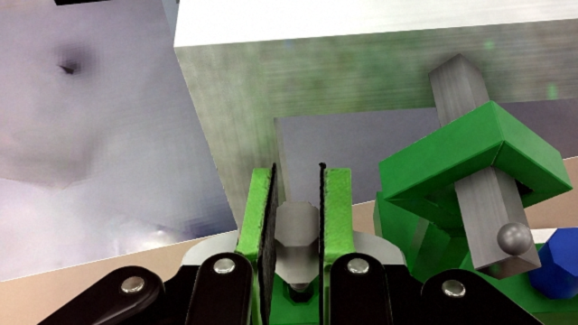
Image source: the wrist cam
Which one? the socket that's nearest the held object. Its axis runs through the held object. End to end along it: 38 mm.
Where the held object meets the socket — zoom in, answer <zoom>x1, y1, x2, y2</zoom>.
<zoom>250, 225, 350, 325</zoom>
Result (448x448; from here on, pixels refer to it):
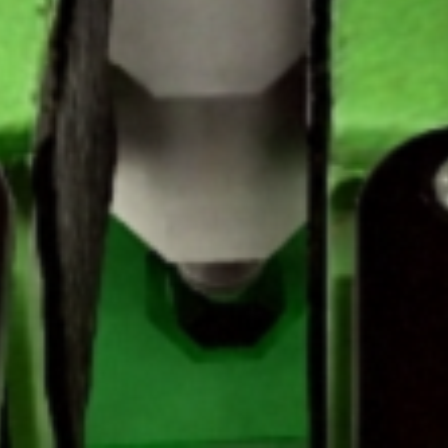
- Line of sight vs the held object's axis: 28°
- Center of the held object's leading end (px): (222, 279)
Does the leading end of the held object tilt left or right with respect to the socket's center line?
Left
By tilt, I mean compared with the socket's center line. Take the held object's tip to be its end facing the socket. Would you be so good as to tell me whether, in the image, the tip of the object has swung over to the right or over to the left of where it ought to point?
It has swung 3° over to the left.
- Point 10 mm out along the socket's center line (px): (217, 237)
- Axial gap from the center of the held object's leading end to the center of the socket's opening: 1 mm
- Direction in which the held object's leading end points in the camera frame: [0.04, 0.67, 0.74]
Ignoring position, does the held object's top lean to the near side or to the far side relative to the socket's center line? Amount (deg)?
Far side, 9°
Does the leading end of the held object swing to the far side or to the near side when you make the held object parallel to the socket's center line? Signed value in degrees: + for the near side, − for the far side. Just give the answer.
-9
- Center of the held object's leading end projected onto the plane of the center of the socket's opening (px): (222, 283)
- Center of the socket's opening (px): (224, 283)
